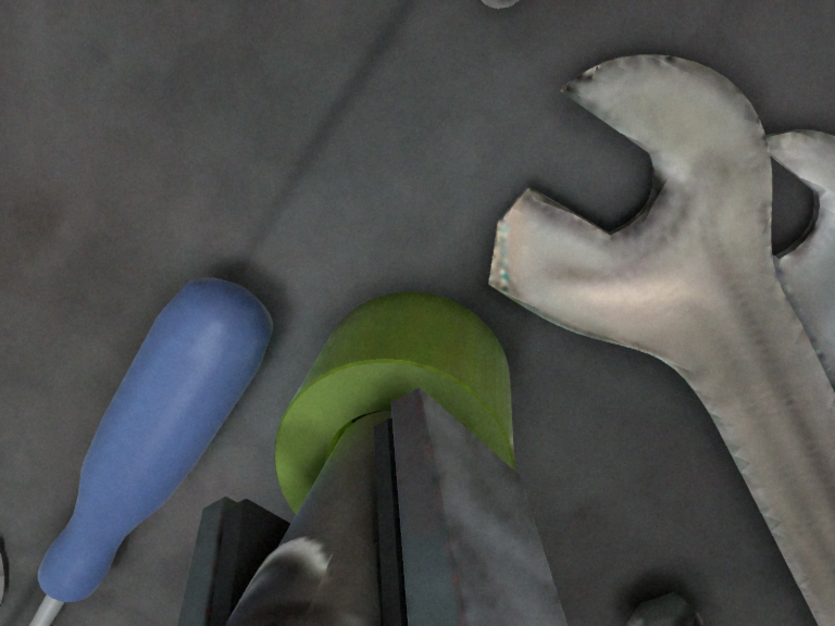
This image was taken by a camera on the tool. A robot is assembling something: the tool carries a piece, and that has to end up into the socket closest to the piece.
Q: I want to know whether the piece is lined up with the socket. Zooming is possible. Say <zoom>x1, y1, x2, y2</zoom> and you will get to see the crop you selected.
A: <zoom>270, 216, 680, 626</zoom>
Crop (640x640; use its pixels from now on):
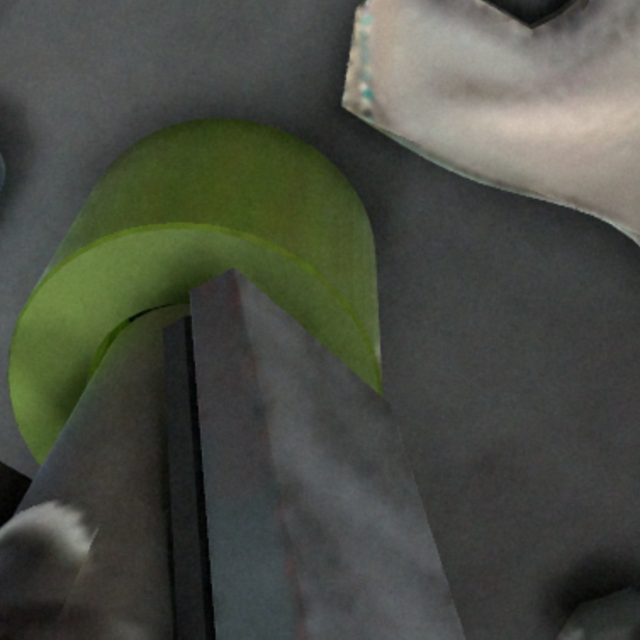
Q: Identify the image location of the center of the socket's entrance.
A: (190, 398)
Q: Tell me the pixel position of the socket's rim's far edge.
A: (170, 483)
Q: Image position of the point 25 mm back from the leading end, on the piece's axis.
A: (132, 579)
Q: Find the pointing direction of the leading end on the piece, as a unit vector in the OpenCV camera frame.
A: [0.18, -0.32, 0.93]
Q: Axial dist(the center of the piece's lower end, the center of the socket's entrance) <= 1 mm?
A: No
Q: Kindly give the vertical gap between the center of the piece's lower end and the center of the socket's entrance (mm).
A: 4 mm
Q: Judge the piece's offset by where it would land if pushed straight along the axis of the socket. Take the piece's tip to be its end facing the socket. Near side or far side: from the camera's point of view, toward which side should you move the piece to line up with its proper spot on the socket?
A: Far side
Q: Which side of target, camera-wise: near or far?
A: Near.
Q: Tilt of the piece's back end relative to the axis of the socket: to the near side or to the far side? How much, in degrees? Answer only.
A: Near side, 1°
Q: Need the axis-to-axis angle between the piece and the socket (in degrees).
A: 5°
